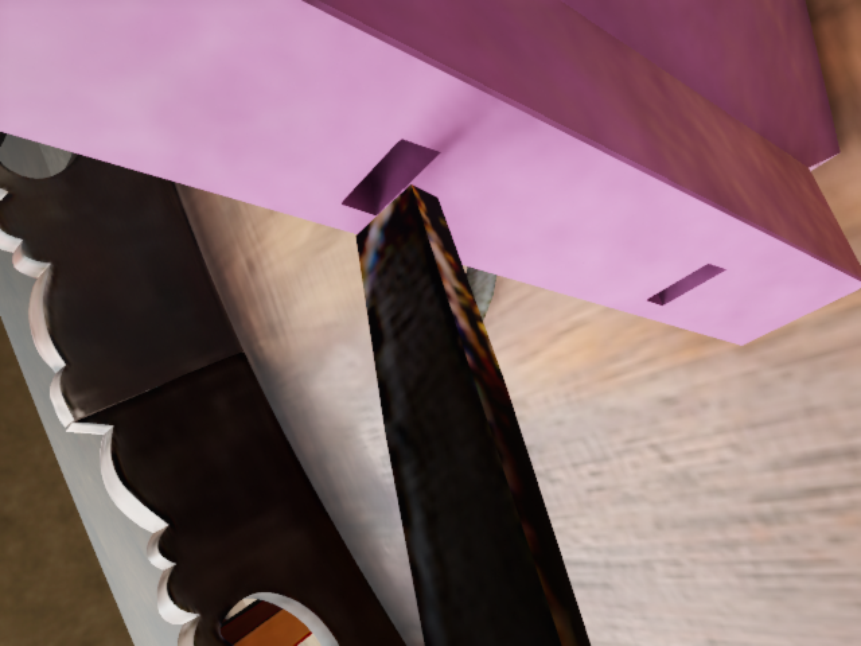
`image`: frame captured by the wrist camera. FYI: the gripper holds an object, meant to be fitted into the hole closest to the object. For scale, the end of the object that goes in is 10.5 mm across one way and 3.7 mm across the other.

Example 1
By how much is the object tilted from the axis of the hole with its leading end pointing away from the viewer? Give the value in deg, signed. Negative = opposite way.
6
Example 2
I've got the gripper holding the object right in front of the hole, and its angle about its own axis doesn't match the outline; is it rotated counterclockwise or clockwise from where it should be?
It's rotated 6° clockwise from where it should be.
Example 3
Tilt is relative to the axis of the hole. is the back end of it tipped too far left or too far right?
right
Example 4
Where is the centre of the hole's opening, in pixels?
[388, 179]
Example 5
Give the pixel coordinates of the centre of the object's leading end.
[396, 216]
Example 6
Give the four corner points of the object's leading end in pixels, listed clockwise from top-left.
[355, 235], [412, 182], [438, 196], [381, 247]
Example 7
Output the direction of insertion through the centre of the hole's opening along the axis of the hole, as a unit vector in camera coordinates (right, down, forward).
[-0.17, -0.88, 0.45]
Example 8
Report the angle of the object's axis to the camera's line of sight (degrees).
48
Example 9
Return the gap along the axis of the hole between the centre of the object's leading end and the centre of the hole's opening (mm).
4
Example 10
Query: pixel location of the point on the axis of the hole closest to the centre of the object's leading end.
[394, 212]
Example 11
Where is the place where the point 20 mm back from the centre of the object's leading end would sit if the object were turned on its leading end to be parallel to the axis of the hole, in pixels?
[428, 397]
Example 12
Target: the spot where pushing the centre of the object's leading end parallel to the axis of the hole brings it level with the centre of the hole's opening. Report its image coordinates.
[390, 182]
